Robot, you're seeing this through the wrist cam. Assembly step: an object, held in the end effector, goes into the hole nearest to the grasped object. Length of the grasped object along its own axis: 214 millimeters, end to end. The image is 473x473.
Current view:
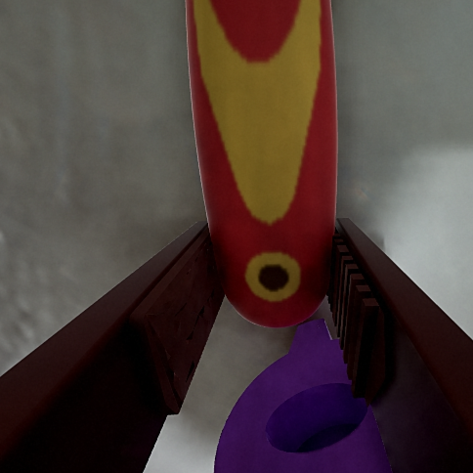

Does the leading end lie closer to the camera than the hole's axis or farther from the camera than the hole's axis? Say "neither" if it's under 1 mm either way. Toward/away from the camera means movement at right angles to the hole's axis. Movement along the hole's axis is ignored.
farther

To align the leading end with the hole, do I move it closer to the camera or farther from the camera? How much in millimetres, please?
closer, 11.0 mm

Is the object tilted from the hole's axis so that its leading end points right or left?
left

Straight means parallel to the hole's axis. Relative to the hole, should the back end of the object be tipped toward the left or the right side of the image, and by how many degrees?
Toward the left side, 19 degrees

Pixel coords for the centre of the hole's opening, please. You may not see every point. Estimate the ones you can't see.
(315, 414)

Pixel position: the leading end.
(279, 324)

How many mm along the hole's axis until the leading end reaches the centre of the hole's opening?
26.5 mm

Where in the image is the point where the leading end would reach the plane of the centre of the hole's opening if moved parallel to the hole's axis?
(309, 385)

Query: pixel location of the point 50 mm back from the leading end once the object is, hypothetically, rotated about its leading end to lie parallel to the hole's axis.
(193, 151)
